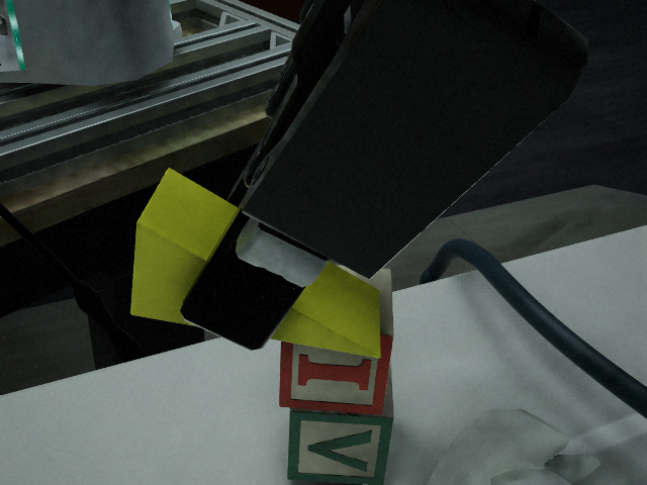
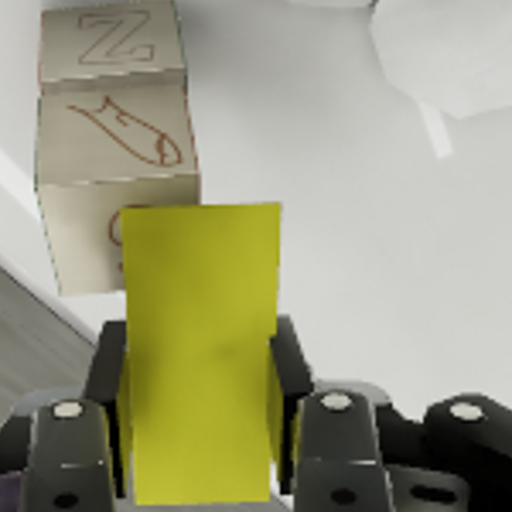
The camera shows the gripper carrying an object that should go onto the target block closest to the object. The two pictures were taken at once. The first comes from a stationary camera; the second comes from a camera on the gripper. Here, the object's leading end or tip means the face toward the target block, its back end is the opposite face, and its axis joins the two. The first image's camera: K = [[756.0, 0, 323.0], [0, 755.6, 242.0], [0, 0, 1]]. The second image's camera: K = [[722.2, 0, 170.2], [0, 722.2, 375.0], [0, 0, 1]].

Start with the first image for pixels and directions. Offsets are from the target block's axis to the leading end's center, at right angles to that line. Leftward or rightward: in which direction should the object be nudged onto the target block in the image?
Rightward
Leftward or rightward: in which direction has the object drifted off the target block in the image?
Leftward
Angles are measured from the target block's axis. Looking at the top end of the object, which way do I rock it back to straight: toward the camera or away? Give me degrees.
Toward the camera, 4°
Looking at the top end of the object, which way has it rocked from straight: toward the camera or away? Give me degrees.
Away from the camera, 4°
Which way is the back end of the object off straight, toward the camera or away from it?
Away from the camera, by 4°.
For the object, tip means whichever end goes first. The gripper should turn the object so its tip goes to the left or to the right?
So the tip goes to the right.
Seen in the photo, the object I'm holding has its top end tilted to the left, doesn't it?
No
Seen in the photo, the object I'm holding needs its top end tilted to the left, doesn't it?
Yes
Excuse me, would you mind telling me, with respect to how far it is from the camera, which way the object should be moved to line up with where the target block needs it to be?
Farther from the camera
